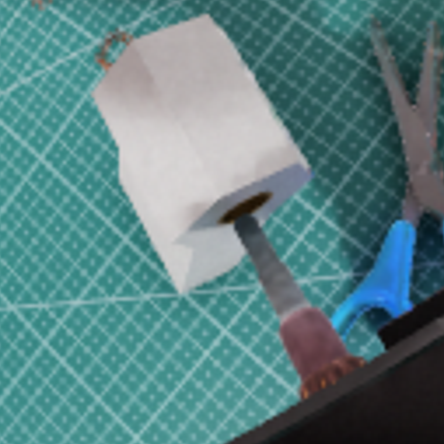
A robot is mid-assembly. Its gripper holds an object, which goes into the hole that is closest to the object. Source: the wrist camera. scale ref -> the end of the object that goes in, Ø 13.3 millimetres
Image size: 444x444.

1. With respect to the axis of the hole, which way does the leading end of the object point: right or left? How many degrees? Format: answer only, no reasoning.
1° right

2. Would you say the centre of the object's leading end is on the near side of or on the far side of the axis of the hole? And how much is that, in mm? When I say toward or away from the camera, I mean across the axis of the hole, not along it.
Unclear from this view: somewhere between 7.0 mm to the near side and 9.0 mm to the far side. I'd look again from closer, or from another side.

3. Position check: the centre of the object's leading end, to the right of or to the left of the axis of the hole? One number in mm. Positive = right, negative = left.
-2.1

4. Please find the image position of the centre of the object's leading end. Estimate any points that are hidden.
(242, 219)

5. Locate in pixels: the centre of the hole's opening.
(245, 208)

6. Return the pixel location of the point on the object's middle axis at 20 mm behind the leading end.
(277, 282)

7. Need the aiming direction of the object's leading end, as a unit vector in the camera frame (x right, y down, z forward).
[-0.44, -0.78, 0.45]

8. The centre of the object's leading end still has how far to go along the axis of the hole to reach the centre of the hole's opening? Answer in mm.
1.9 mm

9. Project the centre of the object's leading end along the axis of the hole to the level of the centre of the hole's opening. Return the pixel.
(239, 213)
